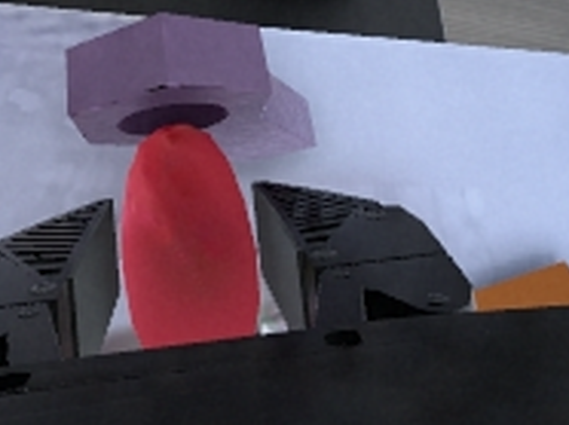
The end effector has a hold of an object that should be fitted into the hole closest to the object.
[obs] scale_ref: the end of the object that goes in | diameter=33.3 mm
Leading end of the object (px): [173, 127]
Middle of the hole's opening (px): [173, 120]
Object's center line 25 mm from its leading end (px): [183, 209]
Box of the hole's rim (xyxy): [117, 102, 229, 136]
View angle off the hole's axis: 74 deg
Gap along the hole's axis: 0.6 mm
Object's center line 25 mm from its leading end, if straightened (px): [182, 209]
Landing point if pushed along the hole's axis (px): [173, 126]
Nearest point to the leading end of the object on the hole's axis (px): [173, 122]
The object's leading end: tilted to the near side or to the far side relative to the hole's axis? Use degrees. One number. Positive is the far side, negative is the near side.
0
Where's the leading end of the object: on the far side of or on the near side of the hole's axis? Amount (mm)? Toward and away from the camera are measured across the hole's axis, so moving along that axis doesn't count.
Hard to tell from this view: somewhere between 6.0 mm to the near side and 9.0 mm to the far side. I'd look again from closer, or from another side.
